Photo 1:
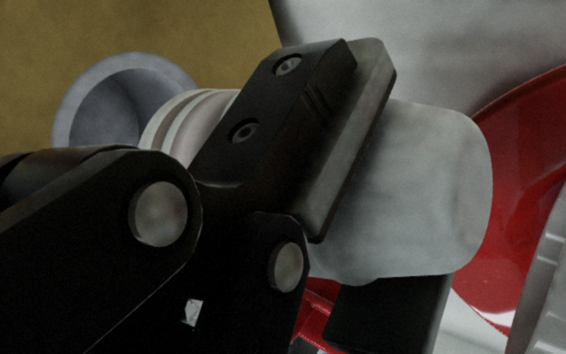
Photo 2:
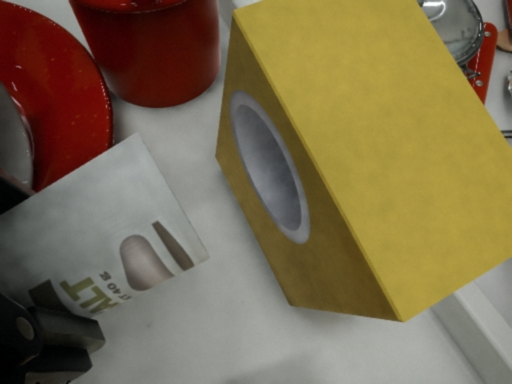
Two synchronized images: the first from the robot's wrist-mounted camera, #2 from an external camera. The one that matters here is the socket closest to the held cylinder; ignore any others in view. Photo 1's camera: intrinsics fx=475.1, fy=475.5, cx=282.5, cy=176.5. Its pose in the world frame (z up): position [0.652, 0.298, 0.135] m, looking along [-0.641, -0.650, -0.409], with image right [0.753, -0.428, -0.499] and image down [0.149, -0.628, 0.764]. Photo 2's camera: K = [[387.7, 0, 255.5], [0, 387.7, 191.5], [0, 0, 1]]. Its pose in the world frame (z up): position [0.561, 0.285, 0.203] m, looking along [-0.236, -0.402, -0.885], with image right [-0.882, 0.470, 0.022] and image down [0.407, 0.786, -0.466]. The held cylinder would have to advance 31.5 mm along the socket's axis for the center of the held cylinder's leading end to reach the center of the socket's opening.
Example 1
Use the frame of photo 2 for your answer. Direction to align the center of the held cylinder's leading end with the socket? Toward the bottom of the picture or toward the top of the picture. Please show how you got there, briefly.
Leading end at (175, 195), socket at (265, 169)
Gap along the axis ≈ 31.5 mm
Pushed straight in, it lands at (262, 157)
Its miss has a component of 12.2 px toward the top of the picture
Scale that way ≈ 2.94 px/mm
Offset = 12.2 / 2.94 = 4.1 mm
So: Down

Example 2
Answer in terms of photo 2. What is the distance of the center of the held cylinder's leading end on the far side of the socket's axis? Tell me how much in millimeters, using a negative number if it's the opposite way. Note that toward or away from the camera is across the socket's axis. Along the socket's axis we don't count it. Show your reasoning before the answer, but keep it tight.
Photo 2: leading end at (175, 195), socket at (265, 169)
Photo 1: leading end at (207, 175), socket at (143, 145)
Let g be the gap along the axis, d the offset away from photo 2's camera, and s the offset downward in photo 2
s ≈ -4.1 mm
In photo 2 it looks 29.6 mm out along the axis: 0.96 g + 0.28 d = 29.6
In photo 1 it looks 17.4 mm out along the axis: 0.55 g + 0.73 d - 0.41 s = 17.4
Solving: g = 31.5 mm, d = -2.2 mm
So: -2.2

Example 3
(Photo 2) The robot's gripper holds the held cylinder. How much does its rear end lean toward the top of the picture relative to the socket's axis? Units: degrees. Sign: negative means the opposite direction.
-5

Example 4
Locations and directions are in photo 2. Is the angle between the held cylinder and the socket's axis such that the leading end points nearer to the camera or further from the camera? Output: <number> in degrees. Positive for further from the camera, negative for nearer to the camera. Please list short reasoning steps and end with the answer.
If it were straight, the held cylinder would be seen about 87° from end-on
It's seen about 90° from end-on
Its rear end leans 90 - 87 = 3° further from the camera, so its leading end points nearer to the camera
So: -3
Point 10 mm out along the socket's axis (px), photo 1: (162, 149)
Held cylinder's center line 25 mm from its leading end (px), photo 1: (278, 180)
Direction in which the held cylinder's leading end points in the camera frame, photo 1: [-0.77, -0.05, 0.64]
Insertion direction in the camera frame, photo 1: [-0.75, -0.15, 0.64]
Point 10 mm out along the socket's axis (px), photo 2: (239, 181)
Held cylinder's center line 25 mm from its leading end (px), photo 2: (102, 235)
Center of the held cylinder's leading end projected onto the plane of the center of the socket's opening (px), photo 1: (140, 160)

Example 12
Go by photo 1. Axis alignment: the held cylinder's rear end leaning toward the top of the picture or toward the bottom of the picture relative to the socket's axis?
Up

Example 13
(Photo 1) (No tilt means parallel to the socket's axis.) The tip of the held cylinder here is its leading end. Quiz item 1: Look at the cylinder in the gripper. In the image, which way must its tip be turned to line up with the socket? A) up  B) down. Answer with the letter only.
A
